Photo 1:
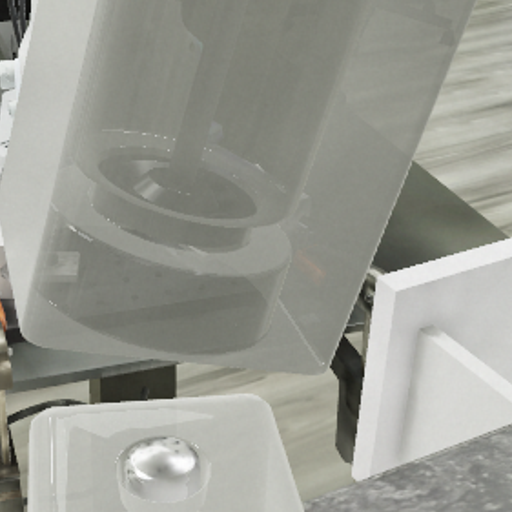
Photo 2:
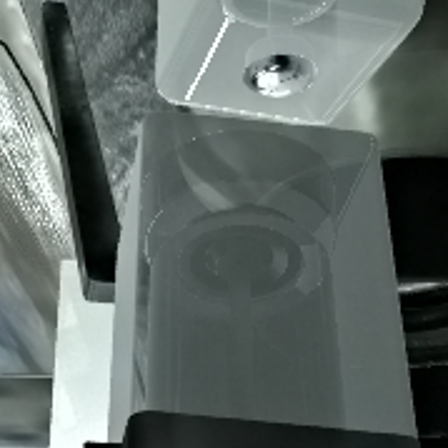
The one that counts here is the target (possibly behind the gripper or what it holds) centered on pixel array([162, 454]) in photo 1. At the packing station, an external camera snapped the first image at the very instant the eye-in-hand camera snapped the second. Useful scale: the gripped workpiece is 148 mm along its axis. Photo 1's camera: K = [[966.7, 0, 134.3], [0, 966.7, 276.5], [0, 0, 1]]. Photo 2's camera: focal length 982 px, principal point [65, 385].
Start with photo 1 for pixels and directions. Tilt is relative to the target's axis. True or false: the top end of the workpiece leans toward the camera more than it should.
False
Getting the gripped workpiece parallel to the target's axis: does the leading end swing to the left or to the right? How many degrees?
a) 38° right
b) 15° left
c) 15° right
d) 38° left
c
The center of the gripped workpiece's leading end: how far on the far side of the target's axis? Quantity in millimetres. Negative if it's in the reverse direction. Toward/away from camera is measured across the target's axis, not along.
9.1
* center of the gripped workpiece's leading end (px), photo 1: [149, 284]
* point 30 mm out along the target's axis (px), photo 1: [161, 305]
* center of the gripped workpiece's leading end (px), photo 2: [236, 199]
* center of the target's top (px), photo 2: [279, 87]
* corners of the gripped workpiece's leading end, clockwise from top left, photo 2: [144, 105], [382, 130], [313, 276], [115, 257]
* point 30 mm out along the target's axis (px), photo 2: [279, 211]
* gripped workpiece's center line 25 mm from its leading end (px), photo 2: [239, 293]
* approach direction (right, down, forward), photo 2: [0.06, -0.96, 0.26]
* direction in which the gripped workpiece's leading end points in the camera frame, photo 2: [0.07, -0.85, 0.52]
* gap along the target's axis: 28.2 mm
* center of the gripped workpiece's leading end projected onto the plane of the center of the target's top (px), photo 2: [238, 83]
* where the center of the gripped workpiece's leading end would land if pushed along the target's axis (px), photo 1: [151, 419]
